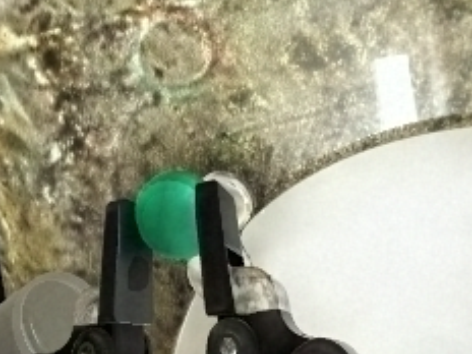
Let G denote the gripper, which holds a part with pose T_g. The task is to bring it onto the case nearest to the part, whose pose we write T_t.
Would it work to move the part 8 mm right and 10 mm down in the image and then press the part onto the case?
Yes. It's already straight, so go ahead.
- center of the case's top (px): (220, 207)
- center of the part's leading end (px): (180, 210)
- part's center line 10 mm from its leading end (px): (171, 221)
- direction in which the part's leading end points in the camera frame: [0.31, -0.10, 0.95]
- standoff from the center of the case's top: 35 mm
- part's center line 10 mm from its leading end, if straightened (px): (170, 221)
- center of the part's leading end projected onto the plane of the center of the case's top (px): (204, 184)
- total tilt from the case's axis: 2°
